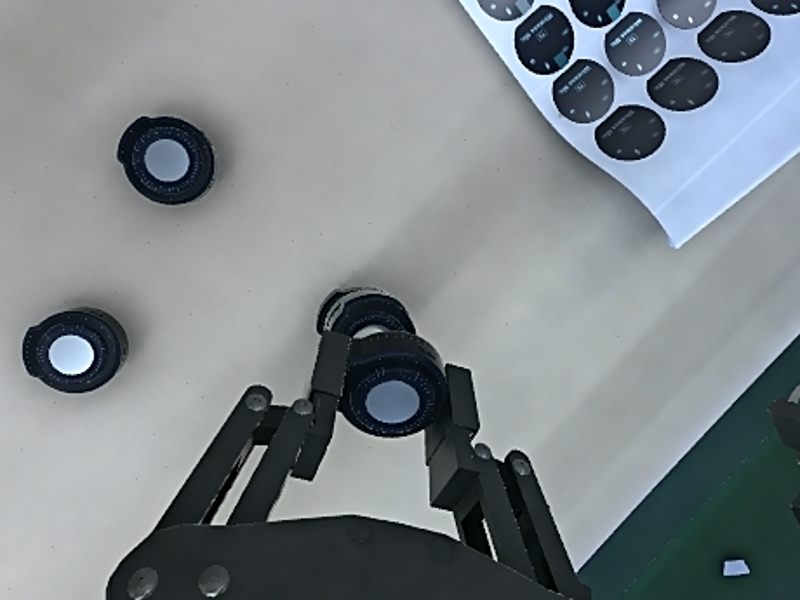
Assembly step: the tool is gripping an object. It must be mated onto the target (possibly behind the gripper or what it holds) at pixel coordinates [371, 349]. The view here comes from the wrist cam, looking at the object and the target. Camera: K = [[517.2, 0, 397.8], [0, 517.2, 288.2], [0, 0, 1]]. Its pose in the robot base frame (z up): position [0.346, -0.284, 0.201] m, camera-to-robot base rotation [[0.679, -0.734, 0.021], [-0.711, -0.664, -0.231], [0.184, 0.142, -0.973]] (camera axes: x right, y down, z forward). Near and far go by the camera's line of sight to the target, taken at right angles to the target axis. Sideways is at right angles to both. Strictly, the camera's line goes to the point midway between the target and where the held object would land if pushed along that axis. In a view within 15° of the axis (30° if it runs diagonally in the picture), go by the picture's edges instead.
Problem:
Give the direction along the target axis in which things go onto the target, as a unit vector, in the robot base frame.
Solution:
[0.00, 0.00, -1.00]
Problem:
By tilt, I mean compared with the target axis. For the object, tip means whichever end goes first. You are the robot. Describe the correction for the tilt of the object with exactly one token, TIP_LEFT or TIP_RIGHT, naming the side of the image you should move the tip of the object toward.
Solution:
TIP_LEFT
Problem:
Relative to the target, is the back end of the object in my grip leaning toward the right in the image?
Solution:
No
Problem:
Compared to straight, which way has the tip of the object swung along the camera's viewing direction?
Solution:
Toward the camera
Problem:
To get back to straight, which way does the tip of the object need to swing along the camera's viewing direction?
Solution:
Away from the camera
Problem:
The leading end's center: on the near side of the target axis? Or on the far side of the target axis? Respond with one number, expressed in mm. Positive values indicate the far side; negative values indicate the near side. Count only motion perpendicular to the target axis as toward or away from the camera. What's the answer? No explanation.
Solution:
2.1
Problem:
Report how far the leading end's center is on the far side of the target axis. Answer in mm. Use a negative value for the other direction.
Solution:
2.1
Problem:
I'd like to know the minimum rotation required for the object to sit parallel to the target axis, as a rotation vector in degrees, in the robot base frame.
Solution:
[-8, 20, 0]
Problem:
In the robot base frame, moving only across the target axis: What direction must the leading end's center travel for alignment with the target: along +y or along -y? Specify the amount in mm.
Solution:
+y, 2.3 mm
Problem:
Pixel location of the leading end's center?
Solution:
(388, 373)
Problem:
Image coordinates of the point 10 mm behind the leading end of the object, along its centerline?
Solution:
(389, 396)
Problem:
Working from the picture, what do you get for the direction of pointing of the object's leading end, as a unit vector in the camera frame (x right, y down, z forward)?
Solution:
[-0.03, -0.47, 0.88]
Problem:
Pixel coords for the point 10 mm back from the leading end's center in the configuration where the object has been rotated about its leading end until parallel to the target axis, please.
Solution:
(394, 384)
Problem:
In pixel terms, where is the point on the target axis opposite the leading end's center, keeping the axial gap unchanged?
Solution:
(381, 368)
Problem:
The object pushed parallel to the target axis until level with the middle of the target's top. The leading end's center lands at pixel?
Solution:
(377, 353)
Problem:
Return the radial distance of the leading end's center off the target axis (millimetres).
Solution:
2.4 mm
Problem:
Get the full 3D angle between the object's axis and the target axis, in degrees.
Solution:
21°
